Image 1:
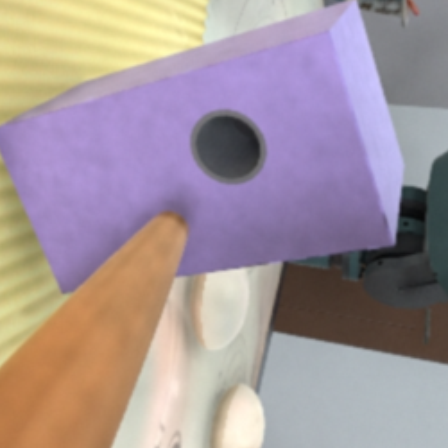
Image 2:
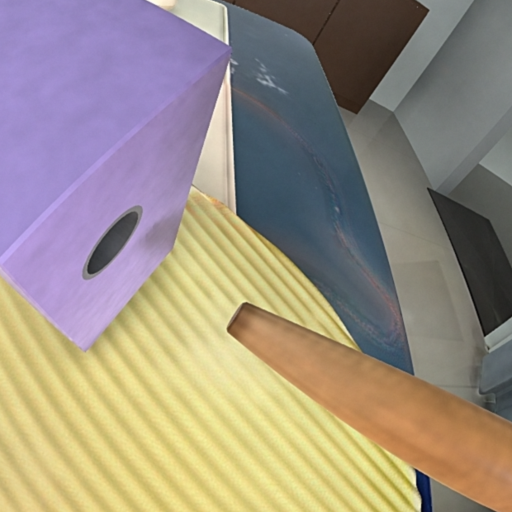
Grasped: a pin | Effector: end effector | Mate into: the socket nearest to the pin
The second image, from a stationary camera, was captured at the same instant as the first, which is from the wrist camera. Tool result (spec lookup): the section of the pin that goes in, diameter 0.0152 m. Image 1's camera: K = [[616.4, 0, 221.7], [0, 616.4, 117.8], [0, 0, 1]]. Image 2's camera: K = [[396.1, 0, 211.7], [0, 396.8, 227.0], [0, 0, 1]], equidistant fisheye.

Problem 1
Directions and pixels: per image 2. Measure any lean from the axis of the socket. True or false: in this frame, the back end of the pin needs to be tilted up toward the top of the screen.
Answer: False
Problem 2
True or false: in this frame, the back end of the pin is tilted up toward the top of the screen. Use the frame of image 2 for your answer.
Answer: True
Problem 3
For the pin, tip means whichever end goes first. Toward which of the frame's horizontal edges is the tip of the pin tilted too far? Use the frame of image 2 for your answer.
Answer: Toward the bottom edge
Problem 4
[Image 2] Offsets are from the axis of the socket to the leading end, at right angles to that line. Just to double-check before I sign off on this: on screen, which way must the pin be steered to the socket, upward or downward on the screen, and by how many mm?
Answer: Downward, 3.6 mm
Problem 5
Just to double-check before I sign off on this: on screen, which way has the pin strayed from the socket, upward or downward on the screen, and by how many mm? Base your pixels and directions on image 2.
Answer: Upward, 3.6 mm
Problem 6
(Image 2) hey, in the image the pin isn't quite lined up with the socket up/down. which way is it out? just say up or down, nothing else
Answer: up
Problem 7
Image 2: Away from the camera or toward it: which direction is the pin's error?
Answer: Away from the camera.
